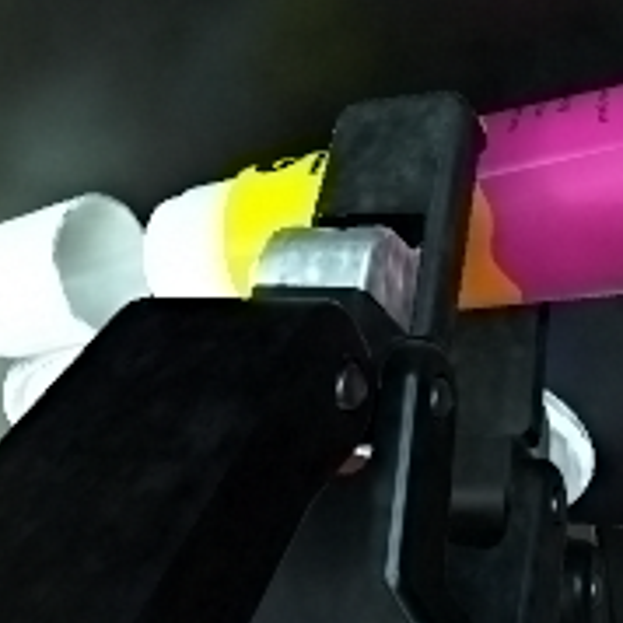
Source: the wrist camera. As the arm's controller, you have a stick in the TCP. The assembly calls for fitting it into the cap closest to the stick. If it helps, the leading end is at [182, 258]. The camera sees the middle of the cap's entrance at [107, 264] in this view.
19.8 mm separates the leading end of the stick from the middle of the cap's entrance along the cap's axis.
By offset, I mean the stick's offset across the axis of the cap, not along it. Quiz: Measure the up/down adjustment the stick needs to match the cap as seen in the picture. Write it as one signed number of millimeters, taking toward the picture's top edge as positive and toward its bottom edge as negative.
+2.6 mm
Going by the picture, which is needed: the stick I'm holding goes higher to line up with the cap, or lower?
higher
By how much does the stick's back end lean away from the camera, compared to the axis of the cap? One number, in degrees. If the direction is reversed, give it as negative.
-1
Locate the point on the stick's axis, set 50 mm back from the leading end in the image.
[418, 221]
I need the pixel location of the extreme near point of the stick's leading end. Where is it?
[142, 269]
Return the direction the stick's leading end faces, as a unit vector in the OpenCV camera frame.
[-0.83, 0.22, 0.51]
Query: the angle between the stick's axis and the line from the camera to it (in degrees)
51°
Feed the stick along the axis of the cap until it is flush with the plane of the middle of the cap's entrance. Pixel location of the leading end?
[108, 277]
